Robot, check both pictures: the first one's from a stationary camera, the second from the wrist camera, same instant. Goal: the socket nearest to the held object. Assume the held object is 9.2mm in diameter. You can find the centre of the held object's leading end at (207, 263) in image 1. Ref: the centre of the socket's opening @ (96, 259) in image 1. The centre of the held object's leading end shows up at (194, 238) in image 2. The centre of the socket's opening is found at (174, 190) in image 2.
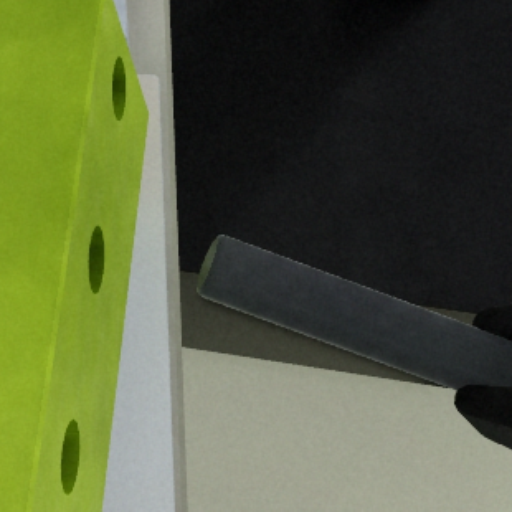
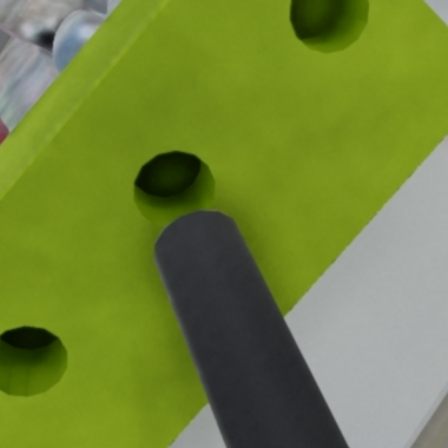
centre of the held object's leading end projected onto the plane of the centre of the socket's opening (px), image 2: (176, 190)

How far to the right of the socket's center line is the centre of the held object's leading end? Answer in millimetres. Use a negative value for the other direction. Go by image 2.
0.2
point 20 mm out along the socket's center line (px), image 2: (199, 255)
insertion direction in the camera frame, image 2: [-0.27, -0.32, 0.91]
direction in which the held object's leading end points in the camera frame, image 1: [-0.94, -0.34, 0.01]
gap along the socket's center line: 15.6 mm
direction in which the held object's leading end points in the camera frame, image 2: [-0.40, -0.65, 0.65]

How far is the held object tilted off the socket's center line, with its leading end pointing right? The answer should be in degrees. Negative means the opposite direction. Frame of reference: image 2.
-3

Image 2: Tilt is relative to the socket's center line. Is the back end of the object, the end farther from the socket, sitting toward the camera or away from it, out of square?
Away from it

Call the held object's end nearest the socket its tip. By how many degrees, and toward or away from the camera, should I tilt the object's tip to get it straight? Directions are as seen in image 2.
25 degrees, away from the camera.
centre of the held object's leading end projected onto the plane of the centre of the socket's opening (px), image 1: (97, 259)
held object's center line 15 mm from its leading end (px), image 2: (245, 352)
